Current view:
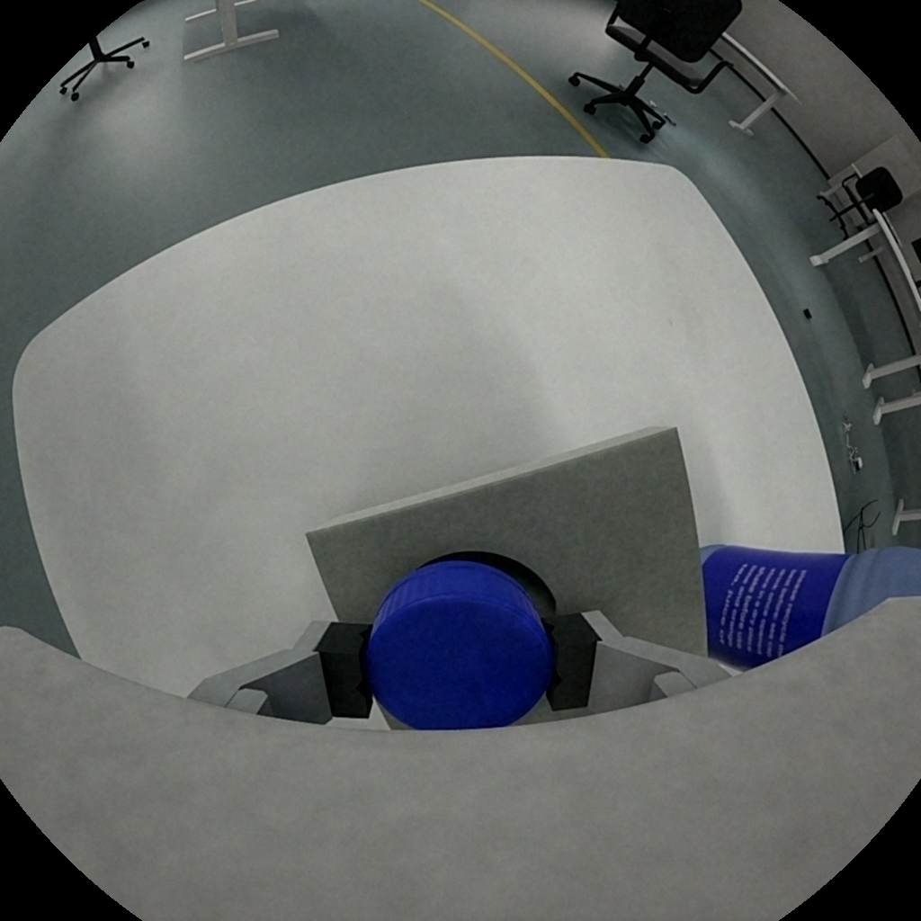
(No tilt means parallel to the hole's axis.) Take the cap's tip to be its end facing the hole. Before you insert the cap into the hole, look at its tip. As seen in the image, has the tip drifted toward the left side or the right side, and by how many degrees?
The left side, 8 degrees
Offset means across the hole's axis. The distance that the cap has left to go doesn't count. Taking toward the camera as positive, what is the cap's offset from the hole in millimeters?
1 mm
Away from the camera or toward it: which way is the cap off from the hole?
toward
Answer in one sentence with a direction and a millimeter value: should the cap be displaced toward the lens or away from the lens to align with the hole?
It should be displaced 1 mm away from the lens.
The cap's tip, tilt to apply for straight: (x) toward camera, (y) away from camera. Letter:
x
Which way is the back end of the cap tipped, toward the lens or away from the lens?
Toward the lens
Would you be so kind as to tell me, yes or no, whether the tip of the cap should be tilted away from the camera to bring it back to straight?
No
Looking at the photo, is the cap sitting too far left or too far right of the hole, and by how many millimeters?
Too far left, 4 mm
